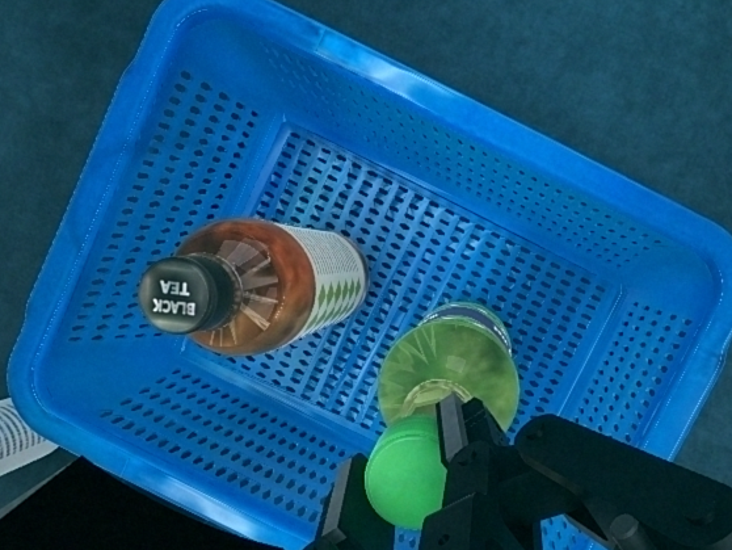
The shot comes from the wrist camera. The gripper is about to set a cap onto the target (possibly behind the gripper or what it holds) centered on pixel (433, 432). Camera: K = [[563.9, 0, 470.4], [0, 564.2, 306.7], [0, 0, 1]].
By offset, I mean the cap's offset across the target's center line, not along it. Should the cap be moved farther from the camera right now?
No

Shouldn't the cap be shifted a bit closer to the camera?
Yes
